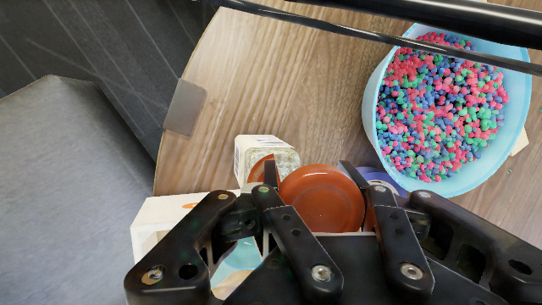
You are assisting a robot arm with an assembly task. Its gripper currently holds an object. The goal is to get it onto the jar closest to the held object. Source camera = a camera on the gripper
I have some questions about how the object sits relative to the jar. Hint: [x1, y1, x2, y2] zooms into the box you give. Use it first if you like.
[220, 110, 390, 280]
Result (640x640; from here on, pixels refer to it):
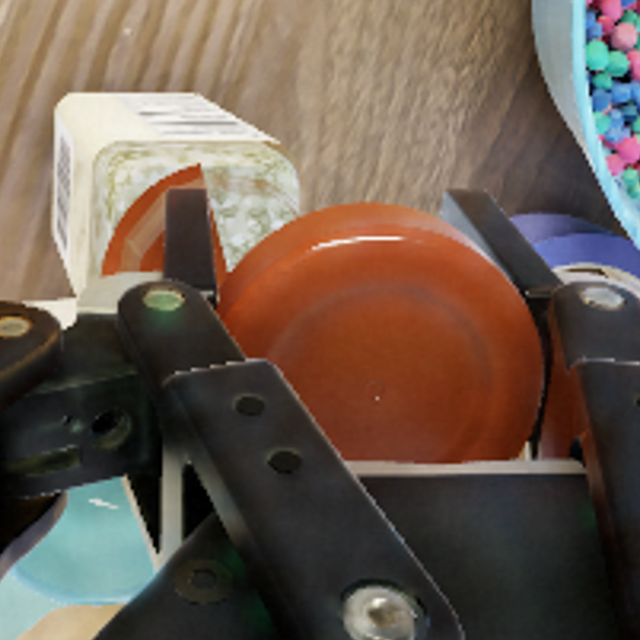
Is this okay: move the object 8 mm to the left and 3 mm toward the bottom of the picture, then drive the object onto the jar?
No. Swing the object's back end 12° to the right, pivoting on its leading end. Then make that move, and push it straight on.
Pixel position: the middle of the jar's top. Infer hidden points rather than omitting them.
(233, 293)
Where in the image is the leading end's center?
(358, 353)
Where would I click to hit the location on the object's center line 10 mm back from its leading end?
(373, 386)
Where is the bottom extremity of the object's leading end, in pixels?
(351, 496)
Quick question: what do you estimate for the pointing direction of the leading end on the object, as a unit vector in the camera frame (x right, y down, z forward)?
[-0.04, -0.24, 0.97]
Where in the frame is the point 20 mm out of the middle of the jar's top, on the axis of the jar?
(270, 336)
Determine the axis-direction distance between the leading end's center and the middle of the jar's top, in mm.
36 mm
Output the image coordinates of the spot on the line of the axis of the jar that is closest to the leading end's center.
(307, 380)
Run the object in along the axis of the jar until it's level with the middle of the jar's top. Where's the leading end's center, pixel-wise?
(275, 273)
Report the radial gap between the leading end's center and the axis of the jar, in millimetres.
8 mm
